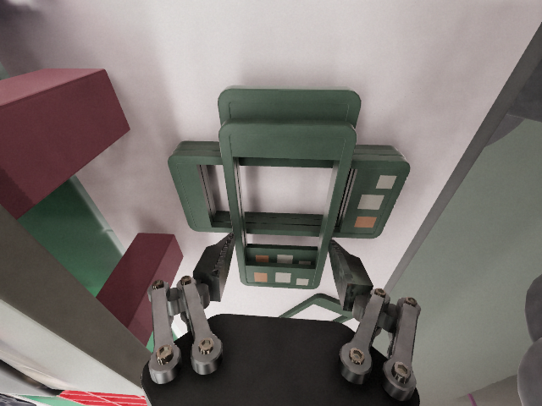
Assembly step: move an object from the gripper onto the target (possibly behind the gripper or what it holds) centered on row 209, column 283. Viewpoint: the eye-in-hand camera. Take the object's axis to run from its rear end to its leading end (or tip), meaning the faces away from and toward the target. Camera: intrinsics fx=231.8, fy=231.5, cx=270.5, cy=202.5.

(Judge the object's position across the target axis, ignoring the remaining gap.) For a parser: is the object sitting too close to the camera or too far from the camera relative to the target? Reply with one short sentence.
It is too far from the camera.
